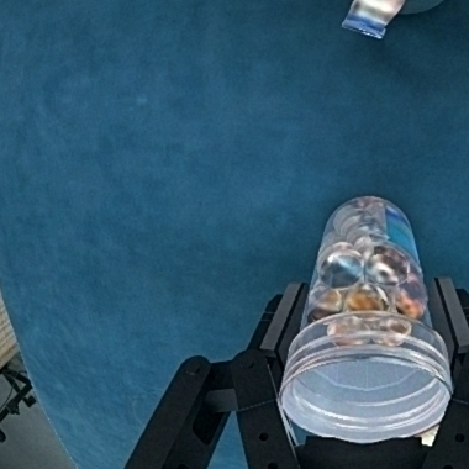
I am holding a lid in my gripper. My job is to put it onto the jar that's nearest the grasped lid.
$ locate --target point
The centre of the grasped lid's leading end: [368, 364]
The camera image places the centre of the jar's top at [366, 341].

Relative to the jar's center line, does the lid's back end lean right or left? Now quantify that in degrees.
1 deg left
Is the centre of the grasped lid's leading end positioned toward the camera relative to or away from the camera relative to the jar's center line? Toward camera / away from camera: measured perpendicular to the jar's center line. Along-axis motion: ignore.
Away
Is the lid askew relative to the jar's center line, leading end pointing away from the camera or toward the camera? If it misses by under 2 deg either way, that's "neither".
Toward
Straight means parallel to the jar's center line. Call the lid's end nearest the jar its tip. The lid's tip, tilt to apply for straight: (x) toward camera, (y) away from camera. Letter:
y
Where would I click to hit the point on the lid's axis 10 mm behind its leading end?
[367, 388]
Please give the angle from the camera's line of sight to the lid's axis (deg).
54
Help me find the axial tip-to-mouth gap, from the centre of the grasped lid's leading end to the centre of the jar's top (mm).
7.1
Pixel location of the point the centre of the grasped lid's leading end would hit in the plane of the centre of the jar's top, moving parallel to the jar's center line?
[367, 352]
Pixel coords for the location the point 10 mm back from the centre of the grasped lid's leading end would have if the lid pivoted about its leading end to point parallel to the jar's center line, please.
[368, 384]
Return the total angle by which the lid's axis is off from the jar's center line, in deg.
14
